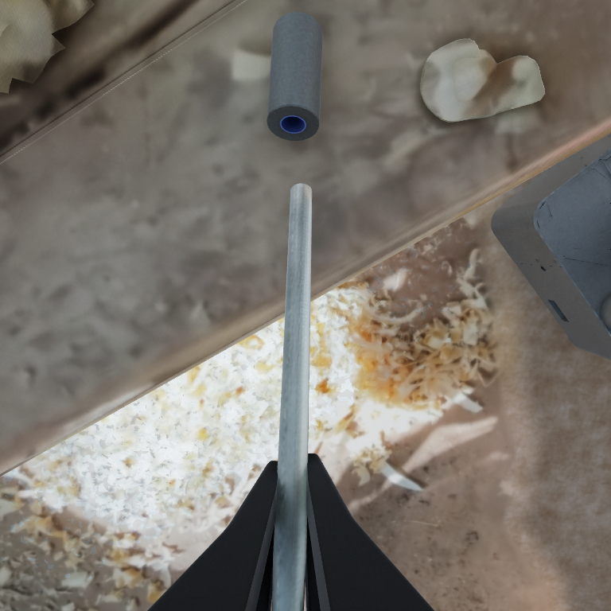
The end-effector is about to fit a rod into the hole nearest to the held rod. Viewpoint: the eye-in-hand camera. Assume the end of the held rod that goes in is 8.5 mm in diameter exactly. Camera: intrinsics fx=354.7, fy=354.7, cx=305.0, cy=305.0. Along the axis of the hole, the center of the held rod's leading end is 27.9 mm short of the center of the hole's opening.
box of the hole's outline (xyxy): [281, 116, 304, 132]
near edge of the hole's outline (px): [293, 116]
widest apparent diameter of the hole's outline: 23 px
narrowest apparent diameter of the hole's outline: 16 px
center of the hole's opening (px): [293, 124]
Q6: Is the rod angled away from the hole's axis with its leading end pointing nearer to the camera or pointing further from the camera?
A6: further
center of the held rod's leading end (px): [301, 189]
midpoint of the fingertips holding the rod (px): [292, 473]
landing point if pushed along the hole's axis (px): [304, 125]
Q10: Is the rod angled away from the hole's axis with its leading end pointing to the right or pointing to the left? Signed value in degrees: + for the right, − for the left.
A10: 0
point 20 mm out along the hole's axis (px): [290, 170]
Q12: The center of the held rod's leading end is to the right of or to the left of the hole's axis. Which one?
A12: right
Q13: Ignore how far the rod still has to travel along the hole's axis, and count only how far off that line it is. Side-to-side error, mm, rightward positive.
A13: 4.6 mm
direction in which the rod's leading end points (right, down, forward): [0.02, -0.90, 0.44]
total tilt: 17°
